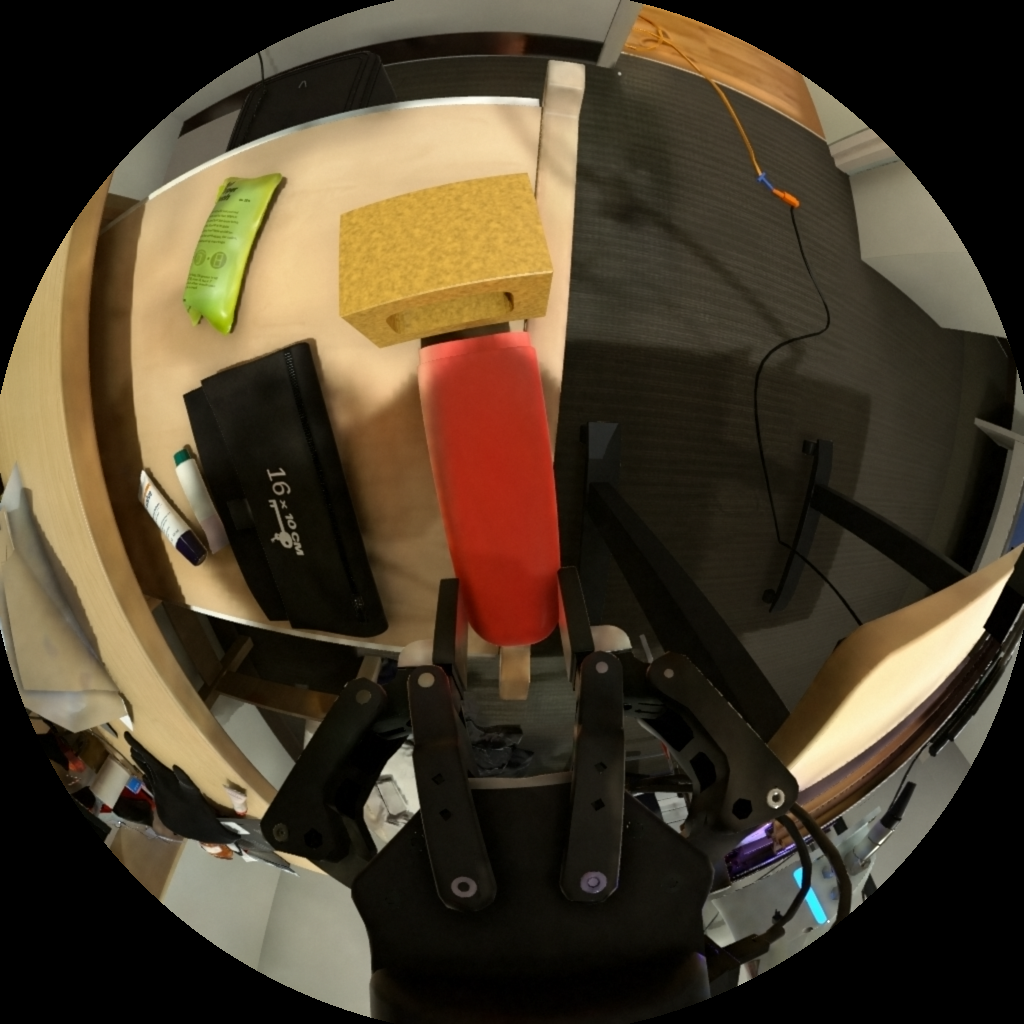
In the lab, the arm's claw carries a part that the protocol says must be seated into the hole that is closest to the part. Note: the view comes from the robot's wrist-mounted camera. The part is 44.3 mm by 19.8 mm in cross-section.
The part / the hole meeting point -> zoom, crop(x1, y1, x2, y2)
crop(190, 180, 800, 790)
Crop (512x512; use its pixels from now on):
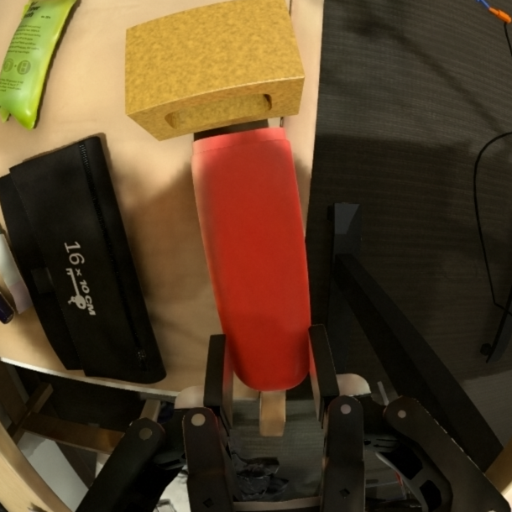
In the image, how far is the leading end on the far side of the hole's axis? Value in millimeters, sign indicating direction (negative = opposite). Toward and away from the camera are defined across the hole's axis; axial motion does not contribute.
+7.6
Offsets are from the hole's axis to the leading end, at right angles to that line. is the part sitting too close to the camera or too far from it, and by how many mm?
too far from the camera, 7.6 mm
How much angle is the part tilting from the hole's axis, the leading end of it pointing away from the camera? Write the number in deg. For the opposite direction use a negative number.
0
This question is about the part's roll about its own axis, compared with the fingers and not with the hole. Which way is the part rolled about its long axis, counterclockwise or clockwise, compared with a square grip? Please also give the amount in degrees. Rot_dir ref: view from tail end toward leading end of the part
1° counterclockwise
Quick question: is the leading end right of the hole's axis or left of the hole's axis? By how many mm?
7.0 mm right
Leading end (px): x=238, y=139
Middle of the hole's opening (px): x=218, y=111
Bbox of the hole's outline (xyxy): [165, 93, 271, 129]
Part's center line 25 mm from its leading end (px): x=246, y=191
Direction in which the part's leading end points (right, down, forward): [-0.15, -0.98, -0.11]
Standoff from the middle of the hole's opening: 11.8 mm
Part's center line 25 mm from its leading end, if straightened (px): x=246, y=191
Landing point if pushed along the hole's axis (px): x=235, y=116
